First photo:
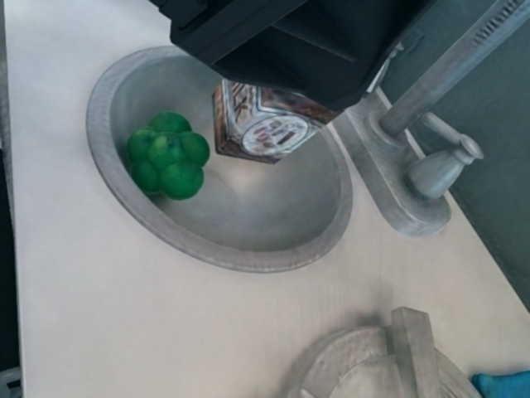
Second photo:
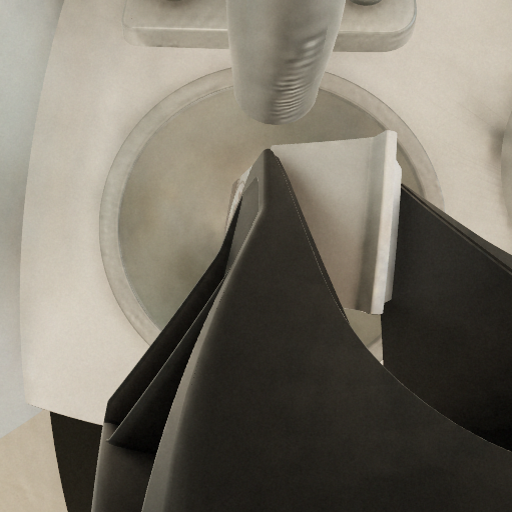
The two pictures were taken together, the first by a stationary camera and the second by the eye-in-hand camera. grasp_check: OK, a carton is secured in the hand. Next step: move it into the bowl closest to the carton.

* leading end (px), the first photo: (244, 129)
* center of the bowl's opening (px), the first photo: (241, 139)
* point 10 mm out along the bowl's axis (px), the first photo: (248, 128)
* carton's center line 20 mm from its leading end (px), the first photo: (262, 110)
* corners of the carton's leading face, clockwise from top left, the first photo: (211, 92), (268, 109), (275, 165), (215, 153)
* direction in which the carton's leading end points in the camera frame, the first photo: [-0.53, 0.34, 0.77]
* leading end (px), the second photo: (270, 232)
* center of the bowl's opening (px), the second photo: (274, 230)
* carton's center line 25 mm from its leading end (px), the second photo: (285, 231)
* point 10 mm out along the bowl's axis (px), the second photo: (274, 230)
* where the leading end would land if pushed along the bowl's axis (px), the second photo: (270, 231)
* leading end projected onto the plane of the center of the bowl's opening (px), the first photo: (239, 137)
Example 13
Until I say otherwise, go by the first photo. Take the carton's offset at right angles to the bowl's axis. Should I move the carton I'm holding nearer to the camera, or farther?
I should move it nearer.
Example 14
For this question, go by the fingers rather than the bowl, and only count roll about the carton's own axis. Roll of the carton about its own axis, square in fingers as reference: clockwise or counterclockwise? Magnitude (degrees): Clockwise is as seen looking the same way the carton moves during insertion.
3° counterclockwise
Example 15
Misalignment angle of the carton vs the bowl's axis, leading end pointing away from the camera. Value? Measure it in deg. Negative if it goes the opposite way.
8
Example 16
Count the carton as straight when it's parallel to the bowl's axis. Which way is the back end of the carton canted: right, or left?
It's canted right.
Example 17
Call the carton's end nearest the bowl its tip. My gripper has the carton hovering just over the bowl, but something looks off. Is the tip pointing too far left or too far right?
Too far left.
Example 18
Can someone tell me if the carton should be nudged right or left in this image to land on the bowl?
It should be nudged right.
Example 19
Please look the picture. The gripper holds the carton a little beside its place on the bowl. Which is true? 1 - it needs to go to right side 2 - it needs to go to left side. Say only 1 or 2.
1
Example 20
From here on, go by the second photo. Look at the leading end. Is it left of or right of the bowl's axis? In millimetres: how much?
1.7 mm left
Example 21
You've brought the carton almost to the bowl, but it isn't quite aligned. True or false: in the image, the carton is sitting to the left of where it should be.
True
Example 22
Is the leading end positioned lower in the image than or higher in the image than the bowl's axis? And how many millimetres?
0.6 mm lower
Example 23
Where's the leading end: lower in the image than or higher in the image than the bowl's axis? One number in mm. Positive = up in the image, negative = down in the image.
-0.6
